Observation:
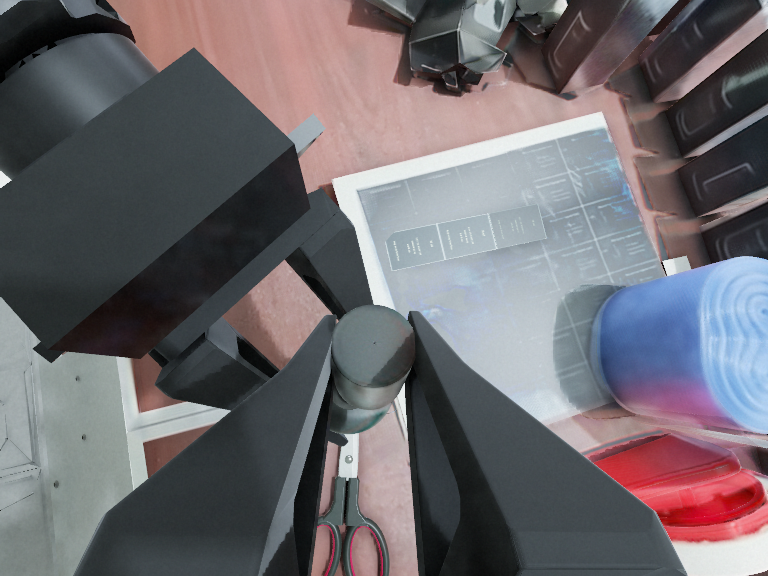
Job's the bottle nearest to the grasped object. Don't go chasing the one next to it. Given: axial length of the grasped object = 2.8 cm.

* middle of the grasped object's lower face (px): [369, 374]
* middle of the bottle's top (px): [351, 389]
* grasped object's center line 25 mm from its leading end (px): [373, 347]
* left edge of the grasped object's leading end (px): [333, 374]
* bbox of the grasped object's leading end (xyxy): [334, 341, 403, 410]
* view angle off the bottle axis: 3°
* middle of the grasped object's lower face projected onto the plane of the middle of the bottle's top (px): [368, 374]

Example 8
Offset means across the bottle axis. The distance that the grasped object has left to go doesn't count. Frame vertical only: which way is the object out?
Toward the top

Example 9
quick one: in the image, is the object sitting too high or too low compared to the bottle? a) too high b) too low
a

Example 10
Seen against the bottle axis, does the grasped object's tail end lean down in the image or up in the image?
up
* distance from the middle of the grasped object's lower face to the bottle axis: 7 mm
